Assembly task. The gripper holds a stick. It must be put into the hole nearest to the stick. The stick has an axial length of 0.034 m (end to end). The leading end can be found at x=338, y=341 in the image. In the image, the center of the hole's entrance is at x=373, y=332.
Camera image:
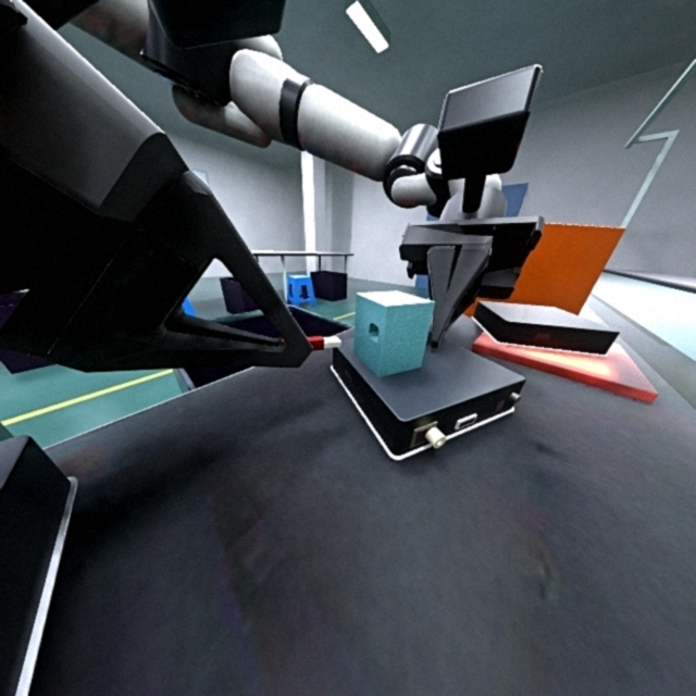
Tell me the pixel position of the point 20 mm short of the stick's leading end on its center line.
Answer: x=306, y=344
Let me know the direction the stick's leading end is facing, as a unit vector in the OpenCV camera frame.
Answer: [0.90, -0.09, 0.43]
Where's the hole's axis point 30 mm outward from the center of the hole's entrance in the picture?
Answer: x=329, y=338
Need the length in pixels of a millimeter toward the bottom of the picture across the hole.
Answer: 1.6
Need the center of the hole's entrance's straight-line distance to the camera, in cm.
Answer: 13.2 cm
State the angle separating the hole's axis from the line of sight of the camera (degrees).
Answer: 60
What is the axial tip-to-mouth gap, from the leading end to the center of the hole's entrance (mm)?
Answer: 23.5
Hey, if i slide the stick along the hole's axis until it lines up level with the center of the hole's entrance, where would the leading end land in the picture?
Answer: x=371, y=336
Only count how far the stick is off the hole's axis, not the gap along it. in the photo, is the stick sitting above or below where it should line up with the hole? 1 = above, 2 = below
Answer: 2
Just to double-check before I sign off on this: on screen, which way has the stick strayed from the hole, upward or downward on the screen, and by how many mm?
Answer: Downward, 2.6 mm
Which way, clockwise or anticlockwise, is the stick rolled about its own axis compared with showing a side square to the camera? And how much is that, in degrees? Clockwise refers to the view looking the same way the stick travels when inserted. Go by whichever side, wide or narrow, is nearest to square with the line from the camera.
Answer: Unclear from this view: somewhere between 57° clockwise and 18° clockwise. A closer look or another angle would help.
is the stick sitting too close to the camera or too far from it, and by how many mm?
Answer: too far from the camera, 3.0 mm
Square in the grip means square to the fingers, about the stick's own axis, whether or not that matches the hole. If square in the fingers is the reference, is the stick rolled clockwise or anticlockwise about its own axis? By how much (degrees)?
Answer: Unclear from this view: somewhere between 19° clockwise and 20° anticlockwise. A closer look or another angle would help.
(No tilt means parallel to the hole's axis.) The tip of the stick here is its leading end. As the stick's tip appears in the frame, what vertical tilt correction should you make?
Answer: Tip tilted up
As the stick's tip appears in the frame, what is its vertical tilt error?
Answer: Tip tilted down
